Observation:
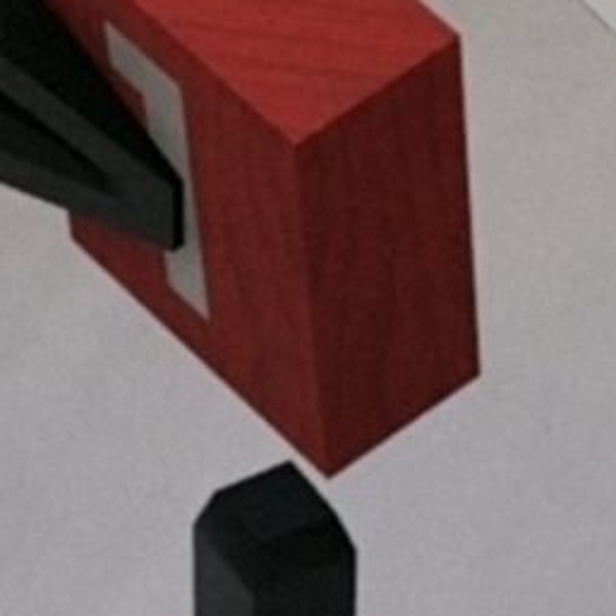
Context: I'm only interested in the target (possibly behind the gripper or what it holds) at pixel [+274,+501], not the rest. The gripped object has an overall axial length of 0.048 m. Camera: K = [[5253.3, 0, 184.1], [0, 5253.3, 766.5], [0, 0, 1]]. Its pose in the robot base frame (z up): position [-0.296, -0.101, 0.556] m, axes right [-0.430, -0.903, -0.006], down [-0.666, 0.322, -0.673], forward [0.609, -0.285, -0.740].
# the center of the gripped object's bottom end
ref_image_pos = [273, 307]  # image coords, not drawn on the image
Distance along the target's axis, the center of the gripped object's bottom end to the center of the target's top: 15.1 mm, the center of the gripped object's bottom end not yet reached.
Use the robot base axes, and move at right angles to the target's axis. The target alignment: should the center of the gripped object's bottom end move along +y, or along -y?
+y
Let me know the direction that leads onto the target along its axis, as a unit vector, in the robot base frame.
[0.00, 0.00, -1.00]
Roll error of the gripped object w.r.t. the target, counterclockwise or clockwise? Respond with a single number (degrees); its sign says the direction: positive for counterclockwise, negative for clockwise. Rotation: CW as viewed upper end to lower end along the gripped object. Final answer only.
13
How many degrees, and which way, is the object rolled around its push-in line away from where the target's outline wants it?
13° counterclockwise.
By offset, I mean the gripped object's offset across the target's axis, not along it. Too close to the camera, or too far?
Too far.
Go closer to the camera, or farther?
Closer.
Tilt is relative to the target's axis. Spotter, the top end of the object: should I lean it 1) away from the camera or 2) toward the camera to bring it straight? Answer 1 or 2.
1
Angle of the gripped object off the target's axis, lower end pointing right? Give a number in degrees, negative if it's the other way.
4
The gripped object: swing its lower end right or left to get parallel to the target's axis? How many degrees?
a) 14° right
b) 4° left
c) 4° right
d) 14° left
b
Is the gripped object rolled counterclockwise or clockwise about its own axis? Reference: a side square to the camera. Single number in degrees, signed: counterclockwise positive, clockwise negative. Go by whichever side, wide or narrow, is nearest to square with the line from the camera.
34
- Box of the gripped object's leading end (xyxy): [69, 139, 483, 483]
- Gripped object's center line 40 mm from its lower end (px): [242, 25]
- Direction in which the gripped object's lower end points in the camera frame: [0.08, 0.56, 0.82]
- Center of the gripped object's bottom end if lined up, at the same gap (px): [275, 388]
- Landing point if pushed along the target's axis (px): [272, 420]
